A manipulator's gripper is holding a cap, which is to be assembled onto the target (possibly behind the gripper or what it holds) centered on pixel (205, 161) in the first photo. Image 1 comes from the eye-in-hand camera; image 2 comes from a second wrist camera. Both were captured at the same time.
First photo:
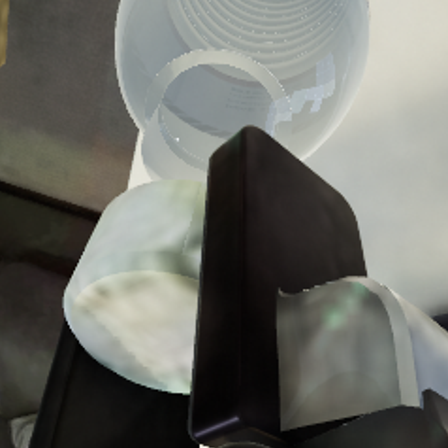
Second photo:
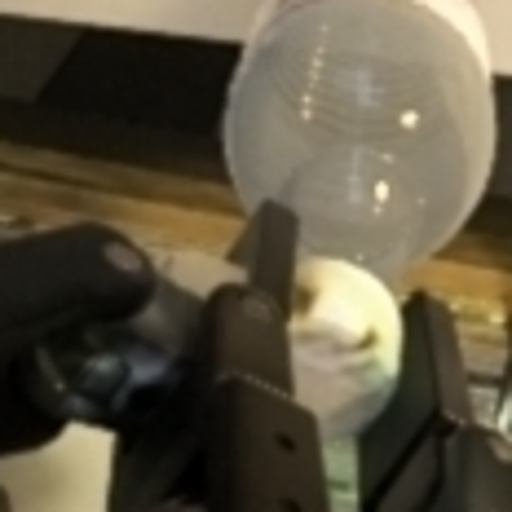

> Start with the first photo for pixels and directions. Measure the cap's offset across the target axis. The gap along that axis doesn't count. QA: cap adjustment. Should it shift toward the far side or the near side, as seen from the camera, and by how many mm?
Far side, 2.7 mm
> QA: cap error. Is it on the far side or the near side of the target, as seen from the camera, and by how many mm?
Near side, 2.7 mm
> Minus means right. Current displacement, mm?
-2.2 mm
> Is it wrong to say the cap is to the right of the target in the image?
No
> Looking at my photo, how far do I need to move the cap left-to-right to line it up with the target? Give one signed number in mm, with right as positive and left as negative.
-2.2 mm
